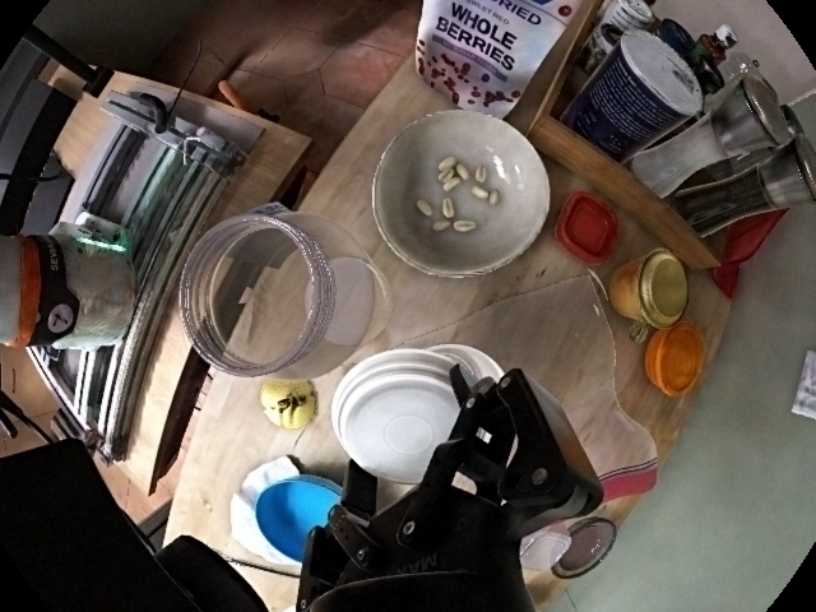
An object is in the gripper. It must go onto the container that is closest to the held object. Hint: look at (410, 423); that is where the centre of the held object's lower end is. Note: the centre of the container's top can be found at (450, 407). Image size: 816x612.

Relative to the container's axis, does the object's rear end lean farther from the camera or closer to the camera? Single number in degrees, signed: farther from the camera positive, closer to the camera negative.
12
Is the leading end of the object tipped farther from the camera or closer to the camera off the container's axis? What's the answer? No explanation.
closer
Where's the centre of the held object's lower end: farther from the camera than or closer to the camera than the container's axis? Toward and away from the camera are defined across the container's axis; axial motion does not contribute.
closer
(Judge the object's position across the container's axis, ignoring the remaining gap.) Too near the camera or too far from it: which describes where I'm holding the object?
Too near the camera.
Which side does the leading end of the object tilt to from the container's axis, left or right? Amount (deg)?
right, 4 deg
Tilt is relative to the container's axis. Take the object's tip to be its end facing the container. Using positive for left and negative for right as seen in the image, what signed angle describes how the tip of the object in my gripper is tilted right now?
-4°
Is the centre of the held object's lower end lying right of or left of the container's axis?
left
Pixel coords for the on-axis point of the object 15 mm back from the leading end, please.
(409, 437)
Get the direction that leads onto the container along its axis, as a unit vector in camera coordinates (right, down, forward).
[0.02, 0.01, 1.00]
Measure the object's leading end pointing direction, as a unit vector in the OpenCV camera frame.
[0.04, -0.21, 0.98]
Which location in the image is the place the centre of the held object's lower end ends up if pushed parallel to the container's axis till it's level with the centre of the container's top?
(411, 406)
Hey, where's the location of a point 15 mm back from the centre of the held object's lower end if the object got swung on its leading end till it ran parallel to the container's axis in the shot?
(410, 432)
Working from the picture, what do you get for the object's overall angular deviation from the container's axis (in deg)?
13 deg
